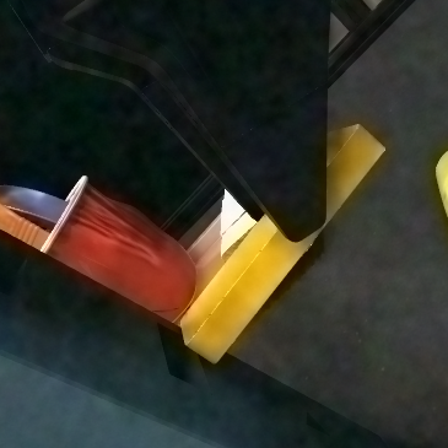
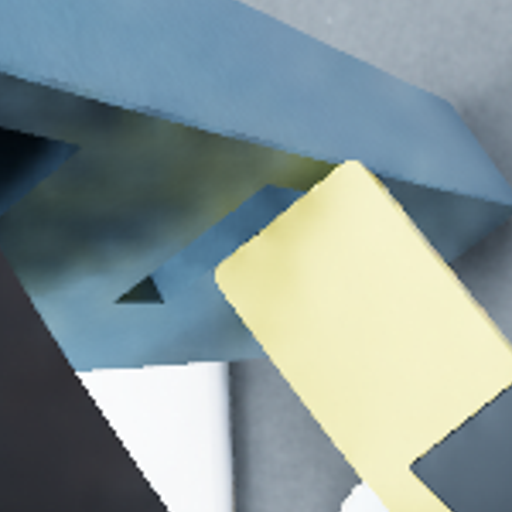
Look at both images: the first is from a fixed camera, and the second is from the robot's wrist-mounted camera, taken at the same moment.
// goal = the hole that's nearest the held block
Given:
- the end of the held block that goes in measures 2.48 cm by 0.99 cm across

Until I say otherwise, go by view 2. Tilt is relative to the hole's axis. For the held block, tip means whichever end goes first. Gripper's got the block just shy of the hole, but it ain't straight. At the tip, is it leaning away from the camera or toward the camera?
Toward
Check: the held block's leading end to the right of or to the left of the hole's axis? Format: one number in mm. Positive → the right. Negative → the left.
11
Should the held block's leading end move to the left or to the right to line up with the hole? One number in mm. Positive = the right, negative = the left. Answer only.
-11
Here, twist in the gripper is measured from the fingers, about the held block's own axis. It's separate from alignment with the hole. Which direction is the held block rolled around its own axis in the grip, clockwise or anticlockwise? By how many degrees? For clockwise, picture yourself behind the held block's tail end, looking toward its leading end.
Clockwise, 9°
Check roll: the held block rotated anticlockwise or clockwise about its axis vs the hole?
Clockwise
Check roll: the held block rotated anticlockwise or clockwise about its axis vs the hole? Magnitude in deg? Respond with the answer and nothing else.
Clockwise, 11°
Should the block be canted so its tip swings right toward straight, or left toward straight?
Right
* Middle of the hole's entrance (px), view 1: (182, 356)
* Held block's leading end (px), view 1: (195, 342)
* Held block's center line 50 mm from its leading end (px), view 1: (302, 206)
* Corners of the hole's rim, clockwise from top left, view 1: (156, 322), (192, 341), (212, 395), (169, 374)
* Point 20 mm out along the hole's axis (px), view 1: (226, 297)
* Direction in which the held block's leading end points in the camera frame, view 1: [-0.62, 0.79, 0.01]
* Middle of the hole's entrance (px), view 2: (212, 248)
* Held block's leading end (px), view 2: (290, 218)
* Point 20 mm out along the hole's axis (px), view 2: (287, 375)
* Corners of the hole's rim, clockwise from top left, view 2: (112, 302), (266, 184), (311, 192), (164, 303)
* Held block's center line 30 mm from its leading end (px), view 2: (427, 394)
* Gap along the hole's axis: 1 mm
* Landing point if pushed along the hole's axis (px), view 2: (285, 209)
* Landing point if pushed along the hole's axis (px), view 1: (192, 346)
